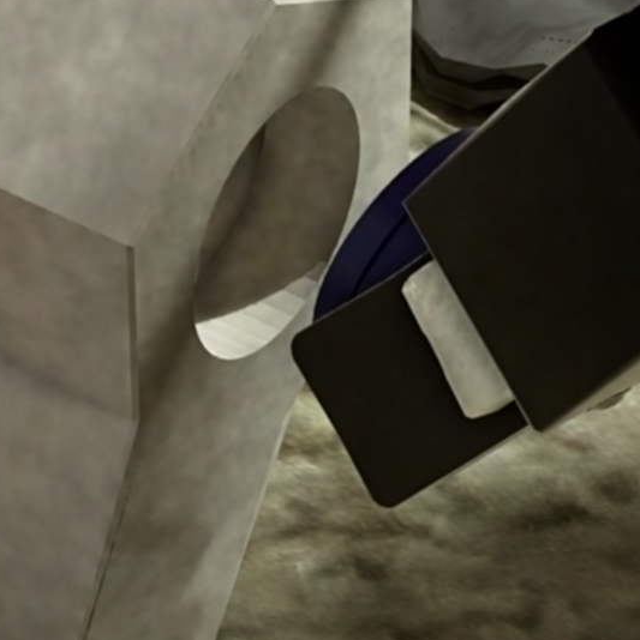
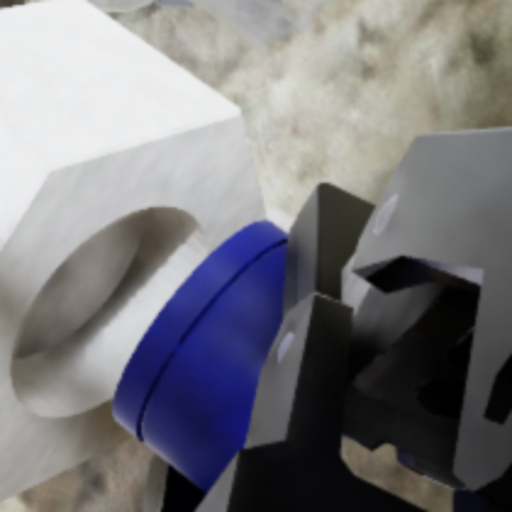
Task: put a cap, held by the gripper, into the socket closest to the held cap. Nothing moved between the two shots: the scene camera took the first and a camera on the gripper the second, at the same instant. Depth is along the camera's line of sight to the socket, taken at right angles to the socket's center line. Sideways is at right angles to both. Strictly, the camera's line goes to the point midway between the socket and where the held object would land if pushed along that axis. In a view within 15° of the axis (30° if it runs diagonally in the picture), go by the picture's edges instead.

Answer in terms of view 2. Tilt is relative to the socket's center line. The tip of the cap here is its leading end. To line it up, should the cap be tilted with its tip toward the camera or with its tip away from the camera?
Tilt it 14° with its tip away from the camera.

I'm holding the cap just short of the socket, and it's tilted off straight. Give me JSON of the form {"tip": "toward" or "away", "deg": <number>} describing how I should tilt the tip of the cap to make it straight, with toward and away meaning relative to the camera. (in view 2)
{"tip": "away", "deg": 14}

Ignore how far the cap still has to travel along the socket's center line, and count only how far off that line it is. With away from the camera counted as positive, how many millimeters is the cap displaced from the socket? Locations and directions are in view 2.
-4 mm

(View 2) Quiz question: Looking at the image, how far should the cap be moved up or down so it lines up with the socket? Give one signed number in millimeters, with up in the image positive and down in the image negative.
-6 mm
